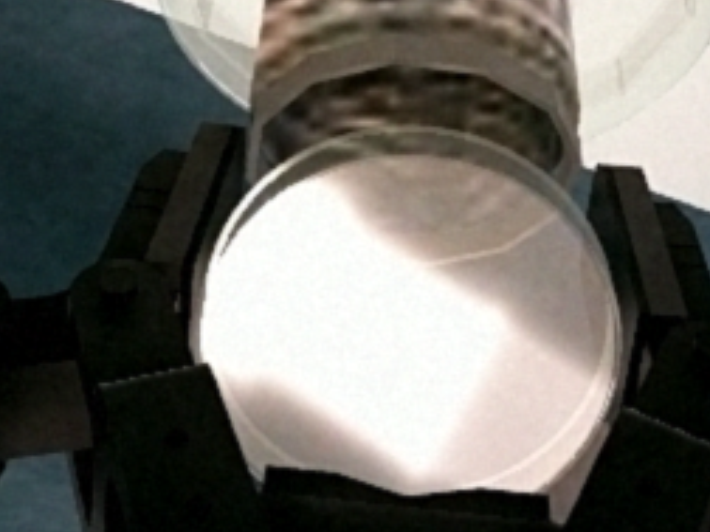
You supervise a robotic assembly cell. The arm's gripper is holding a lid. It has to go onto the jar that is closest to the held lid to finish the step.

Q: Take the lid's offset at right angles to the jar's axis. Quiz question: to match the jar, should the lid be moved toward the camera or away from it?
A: Toward it

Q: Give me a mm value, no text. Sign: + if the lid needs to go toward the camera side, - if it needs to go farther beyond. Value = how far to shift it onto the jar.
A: 2.7
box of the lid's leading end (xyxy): [204, 125, 614, 497]

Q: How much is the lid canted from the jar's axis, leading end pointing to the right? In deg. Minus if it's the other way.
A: 0

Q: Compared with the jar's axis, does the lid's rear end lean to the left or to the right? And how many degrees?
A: 0°
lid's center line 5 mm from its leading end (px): [407, 338]
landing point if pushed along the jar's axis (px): [412, 181]

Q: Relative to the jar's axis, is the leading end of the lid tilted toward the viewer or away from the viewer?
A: away
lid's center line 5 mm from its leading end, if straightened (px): [407, 350]
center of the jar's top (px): [412, 170]
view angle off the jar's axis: 54°
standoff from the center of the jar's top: 0.0231 m
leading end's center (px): [408, 317]
